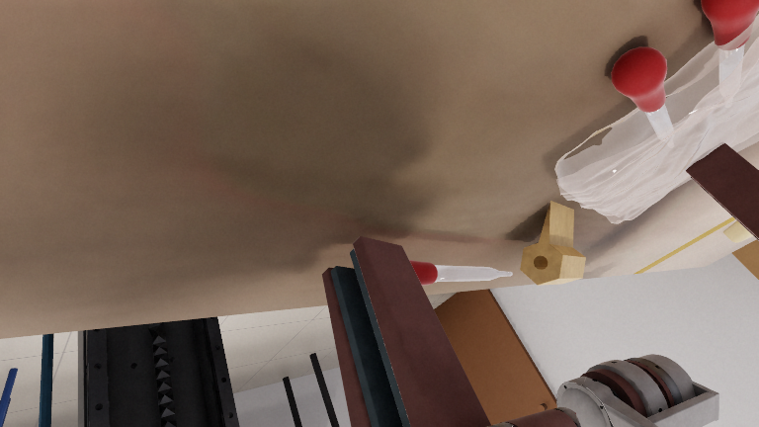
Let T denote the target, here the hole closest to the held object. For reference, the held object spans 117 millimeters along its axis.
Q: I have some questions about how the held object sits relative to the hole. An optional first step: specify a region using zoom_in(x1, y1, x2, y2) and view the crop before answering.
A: zoom_in(450, 230, 570, 350)
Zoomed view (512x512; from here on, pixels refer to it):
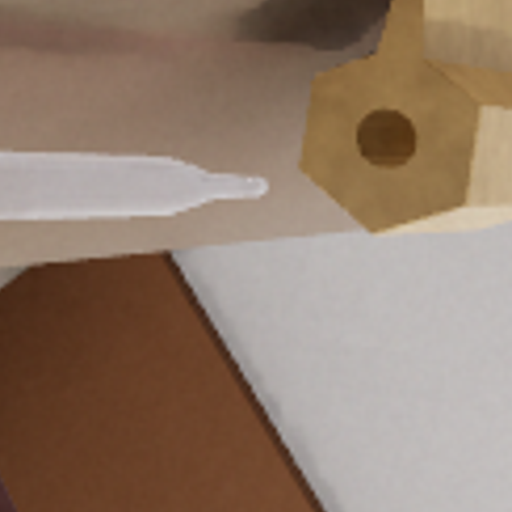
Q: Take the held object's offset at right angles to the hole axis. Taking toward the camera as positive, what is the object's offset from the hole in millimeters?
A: -16.5 mm
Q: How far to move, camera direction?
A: 16.5 mm toward the camera.
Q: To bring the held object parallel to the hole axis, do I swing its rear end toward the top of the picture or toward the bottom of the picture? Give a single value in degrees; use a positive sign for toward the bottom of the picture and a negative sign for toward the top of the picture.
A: 0.1
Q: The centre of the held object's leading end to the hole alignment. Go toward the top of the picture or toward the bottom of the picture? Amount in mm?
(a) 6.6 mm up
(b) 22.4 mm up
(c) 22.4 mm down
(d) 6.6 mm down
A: a
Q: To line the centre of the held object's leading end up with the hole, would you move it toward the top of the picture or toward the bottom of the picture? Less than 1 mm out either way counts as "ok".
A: up
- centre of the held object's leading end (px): (258, 186)
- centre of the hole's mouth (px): (386, 138)
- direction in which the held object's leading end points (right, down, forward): [0.68, 0.12, 0.72]
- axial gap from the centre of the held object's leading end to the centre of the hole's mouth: 1.4 mm
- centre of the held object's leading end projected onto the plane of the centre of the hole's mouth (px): (262, 186)
